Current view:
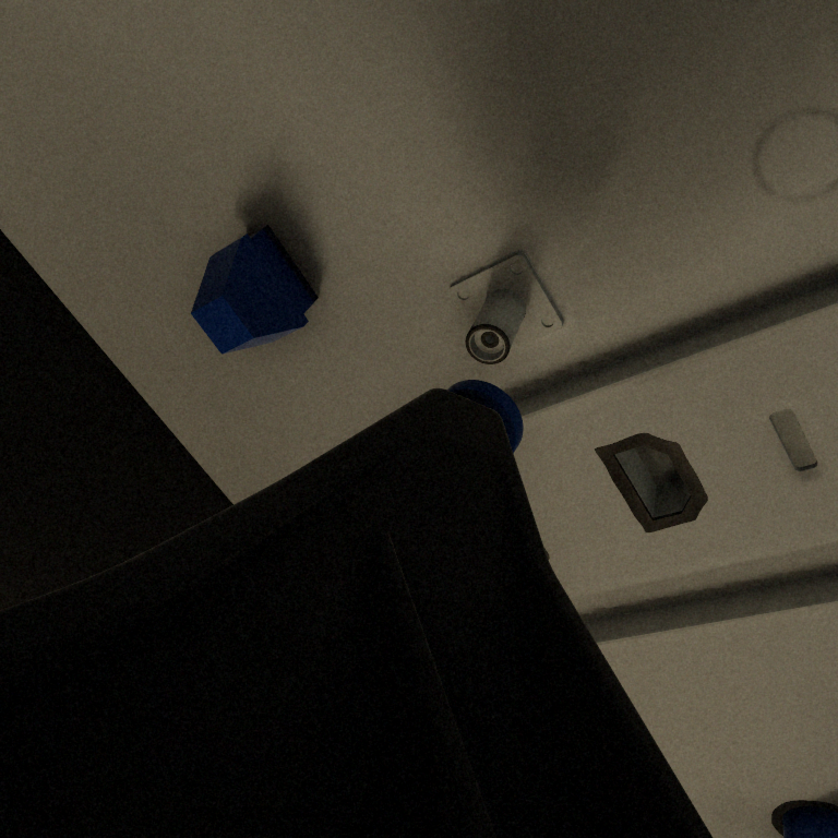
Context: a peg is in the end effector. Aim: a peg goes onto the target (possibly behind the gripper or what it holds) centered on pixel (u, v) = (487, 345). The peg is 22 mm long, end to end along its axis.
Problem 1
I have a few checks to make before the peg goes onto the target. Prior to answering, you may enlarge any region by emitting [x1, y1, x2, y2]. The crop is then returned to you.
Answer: [420, 310, 620, 510]
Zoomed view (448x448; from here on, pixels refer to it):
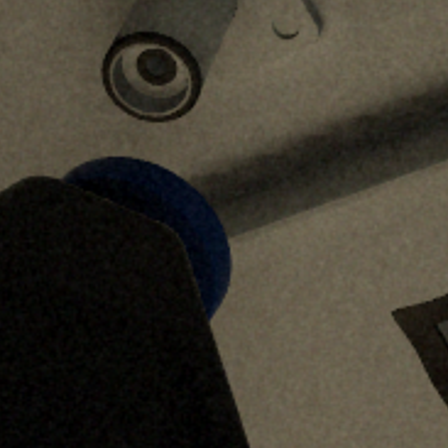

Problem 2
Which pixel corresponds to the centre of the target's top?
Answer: (150, 80)

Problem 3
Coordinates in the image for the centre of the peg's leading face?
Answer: (136, 246)

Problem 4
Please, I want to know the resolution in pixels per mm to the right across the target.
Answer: 12.3

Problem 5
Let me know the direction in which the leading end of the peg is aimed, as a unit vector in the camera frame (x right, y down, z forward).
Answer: [0.43, -0.45, 0.78]

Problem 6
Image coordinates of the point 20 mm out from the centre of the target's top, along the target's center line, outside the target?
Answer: (85, 215)

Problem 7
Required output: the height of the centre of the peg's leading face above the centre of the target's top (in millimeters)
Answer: 21.9 mm

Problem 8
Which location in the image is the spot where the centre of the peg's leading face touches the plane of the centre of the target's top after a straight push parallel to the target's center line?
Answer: (201, 94)

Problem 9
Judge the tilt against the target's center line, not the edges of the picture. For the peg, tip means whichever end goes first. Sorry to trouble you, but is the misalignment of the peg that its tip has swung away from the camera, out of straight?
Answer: Yes

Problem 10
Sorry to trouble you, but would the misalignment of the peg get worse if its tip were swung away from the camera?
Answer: Yes

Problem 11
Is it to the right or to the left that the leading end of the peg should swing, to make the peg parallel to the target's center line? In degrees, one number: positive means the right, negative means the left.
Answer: -10

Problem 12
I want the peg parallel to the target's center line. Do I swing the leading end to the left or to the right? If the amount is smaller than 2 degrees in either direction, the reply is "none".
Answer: Left

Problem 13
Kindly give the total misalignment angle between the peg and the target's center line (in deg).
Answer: 10 degrees
